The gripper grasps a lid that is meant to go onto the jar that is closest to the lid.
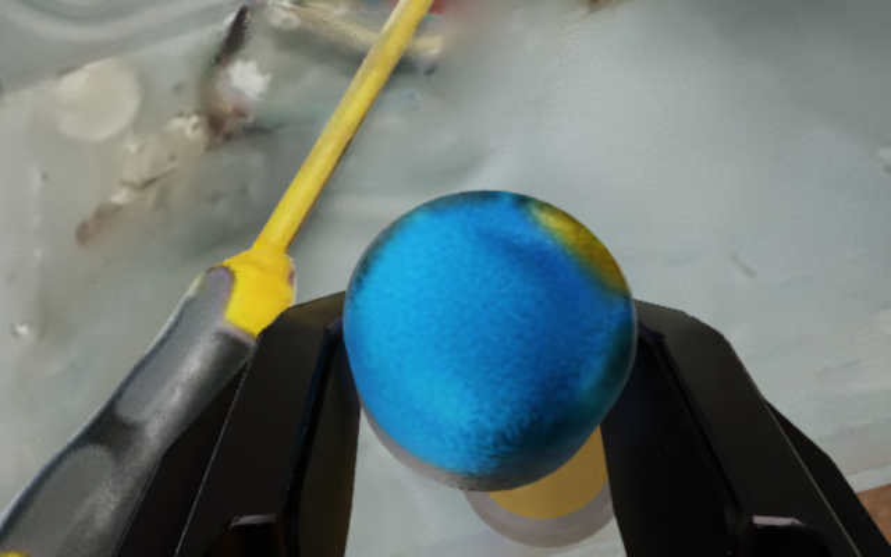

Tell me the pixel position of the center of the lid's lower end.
[480, 366]
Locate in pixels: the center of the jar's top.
[539, 440]
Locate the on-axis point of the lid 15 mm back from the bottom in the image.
[489, 318]
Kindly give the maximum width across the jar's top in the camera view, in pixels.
179 px
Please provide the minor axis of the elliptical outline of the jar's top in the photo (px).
172 px
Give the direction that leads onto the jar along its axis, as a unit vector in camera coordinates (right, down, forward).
[0.16, 0.34, 0.93]
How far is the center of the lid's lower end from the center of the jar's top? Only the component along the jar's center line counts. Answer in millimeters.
Hard to tell when looking along the axis: about 16 to 28 mm. A side view would help.
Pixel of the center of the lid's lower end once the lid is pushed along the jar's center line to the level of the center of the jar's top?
[495, 393]
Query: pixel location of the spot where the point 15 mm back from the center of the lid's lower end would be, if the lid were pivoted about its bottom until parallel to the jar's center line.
[465, 337]
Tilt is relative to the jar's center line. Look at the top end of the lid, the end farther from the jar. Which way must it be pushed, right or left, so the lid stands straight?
Left
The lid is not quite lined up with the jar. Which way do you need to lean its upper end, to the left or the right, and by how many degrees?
To the left, 10.7°
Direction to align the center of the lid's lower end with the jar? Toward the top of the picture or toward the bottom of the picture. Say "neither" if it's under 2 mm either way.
down
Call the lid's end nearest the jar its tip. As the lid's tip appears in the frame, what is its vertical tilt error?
Tip tilted down
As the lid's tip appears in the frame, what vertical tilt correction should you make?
Tip tilted up
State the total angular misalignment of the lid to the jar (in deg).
13.6 degrees
